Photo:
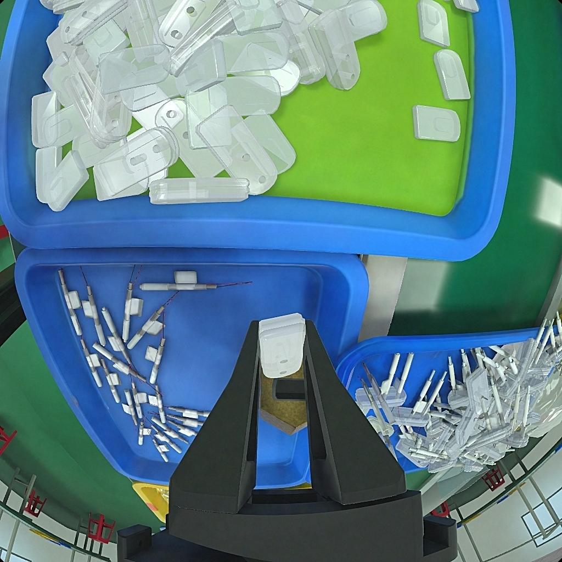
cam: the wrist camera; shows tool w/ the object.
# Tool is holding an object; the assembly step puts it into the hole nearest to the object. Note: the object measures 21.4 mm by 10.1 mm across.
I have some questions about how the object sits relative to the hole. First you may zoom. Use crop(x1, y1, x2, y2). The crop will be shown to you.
crop(240, 290, 370, 420)
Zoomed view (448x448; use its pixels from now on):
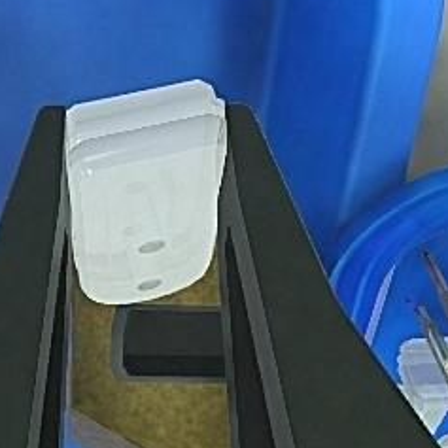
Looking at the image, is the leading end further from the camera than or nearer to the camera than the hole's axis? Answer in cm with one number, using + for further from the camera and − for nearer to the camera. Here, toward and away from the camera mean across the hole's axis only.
0.66
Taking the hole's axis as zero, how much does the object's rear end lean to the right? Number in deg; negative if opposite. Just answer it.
-4
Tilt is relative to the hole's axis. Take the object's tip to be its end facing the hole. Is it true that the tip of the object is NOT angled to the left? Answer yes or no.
yes
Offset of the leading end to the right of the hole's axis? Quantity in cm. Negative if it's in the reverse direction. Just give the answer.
-1.14
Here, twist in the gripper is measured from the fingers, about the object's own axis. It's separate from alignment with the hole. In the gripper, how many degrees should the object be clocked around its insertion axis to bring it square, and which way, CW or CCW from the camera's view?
13° CW
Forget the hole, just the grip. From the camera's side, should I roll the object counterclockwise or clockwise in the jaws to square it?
clockwise
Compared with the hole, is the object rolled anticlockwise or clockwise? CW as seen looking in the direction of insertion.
anticlockwise
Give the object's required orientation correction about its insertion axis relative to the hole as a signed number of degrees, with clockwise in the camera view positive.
15°
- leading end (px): (141, 275)
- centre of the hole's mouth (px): (191, 343)
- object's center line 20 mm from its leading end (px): (142, 223)
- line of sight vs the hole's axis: 19°
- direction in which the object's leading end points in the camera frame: [-0.01, 0.67, 0.74]
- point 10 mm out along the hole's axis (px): (198, 325)
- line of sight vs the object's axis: 23°
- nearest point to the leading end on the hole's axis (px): (197, 328)
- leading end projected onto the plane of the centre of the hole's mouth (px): (137, 292)
